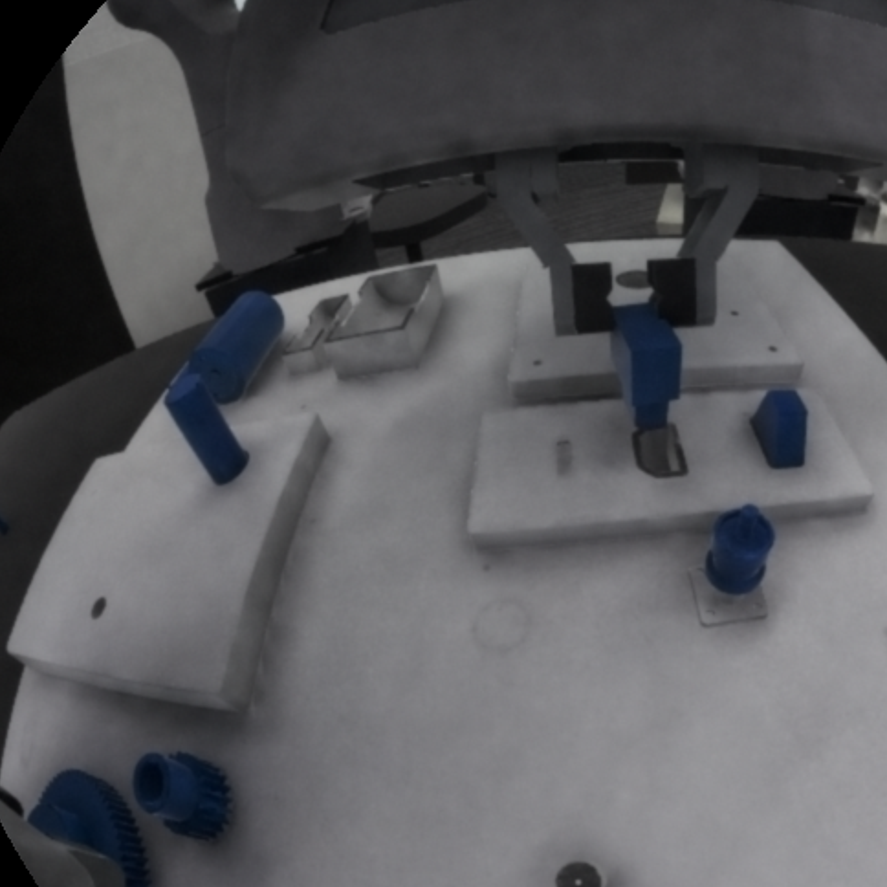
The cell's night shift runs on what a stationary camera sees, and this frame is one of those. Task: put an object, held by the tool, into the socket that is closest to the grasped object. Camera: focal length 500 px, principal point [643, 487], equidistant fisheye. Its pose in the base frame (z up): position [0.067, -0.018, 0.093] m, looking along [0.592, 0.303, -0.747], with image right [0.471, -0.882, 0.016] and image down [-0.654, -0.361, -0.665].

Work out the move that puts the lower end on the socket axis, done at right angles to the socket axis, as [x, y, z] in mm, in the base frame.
[2.2, -4.3, 0.0]
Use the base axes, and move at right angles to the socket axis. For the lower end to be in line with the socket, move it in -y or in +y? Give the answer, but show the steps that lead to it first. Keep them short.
Move right ≈ 4.8 mm, along [0.44, -0.90, 0.00]
Move away from the camera ≈ 0.0 mm, along [0.90, 0.44, 0.00]
y: 4.8 × -0.9 + 0.0 × 0.44 = -4.3 mm
Answer: -y
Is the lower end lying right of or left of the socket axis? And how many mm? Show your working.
Lower end at [642, 408], socket at [658, 448]
Gap along the axis ≈ 15.0 mm
Pushed straight in, it lands at [641, 448]
Its miss has a component of 16.2 px left
Scale that way ≈ 3.39 px/mm
Offset = 16.2 / 3.39 = 4.8 mm
Answer: left, 4.8 mm
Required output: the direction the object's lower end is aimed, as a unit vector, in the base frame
[0.02, 0.03, -1.00]
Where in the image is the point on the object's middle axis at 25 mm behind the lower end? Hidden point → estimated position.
[645, 331]
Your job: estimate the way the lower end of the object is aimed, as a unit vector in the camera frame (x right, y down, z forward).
[-0.03, 0.64, 0.77]
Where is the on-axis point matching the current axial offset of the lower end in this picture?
[660, 409]
